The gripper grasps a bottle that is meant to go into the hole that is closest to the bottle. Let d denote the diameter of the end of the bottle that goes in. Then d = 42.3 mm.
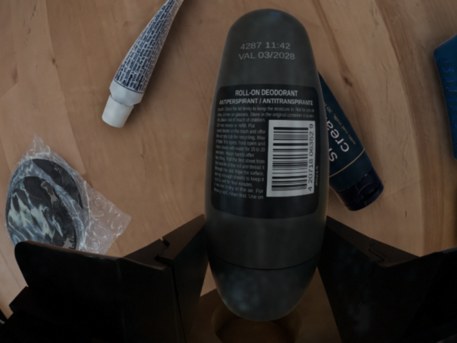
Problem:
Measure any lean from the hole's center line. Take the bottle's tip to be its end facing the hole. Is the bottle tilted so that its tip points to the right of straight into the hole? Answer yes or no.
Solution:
yes

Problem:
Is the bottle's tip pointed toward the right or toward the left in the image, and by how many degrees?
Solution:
Toward the right, 3.4°

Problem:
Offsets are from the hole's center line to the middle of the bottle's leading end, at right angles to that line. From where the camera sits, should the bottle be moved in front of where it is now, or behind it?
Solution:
behind

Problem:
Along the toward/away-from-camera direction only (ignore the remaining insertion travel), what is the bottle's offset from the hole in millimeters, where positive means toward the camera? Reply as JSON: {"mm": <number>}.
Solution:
{"mm": 3}
